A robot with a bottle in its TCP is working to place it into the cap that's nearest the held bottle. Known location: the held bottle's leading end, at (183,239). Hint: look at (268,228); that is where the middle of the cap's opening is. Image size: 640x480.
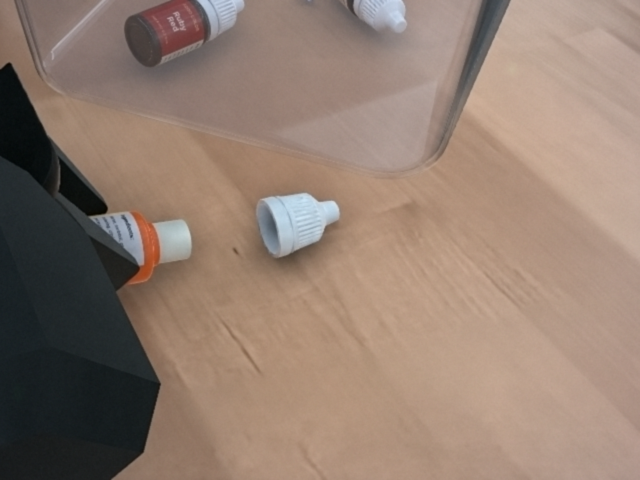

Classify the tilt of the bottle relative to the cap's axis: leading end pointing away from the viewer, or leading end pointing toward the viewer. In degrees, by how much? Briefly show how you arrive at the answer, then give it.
Leading end at (183,239)
10 mm back along its center line: (148,244)
If it were straight, that would be at (147,248)
The difference has a component of 1.0 px toward the viewer
At about 0.66 px/mm, that's 1.0 / 0.66 = 1.5 mm
Its back end leans asin(1.5 / 10) = 9° that way, so its leading end points away from the viewer
So: away, 9 deg

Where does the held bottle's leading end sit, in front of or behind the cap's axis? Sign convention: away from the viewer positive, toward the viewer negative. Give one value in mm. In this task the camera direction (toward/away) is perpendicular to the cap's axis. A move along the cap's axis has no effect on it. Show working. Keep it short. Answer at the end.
Leading end at (183,239), cap at (268,228)
Gap along the axis ≈ 24.2 mm
Pushed straight in, it lands at (266,216)
Its miss has a component of 1.2 px toward the viewer
Scale that way ≈ 1.12 px/mm
Offset = 1.2 / 1.12 = 1.1 mm
So: -1.1

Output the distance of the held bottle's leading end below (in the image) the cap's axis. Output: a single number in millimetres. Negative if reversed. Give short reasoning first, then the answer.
Leading end at (183,239), cap at (268,228)
Gap along the axis ≈ 24.2 mm
Pushed straight in, it lands at (266,216)
Its miss has a component of 12.1 px toward the top of the picture
Scale that way ≈ 3.55 px/mm
Offset = 12.1 / 3.55 = 3.4 mm
So: -3.4
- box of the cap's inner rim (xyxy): [257, 204, 278, 253]
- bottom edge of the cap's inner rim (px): (274,253)
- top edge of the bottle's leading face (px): (180,219)
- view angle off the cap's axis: 72 deg
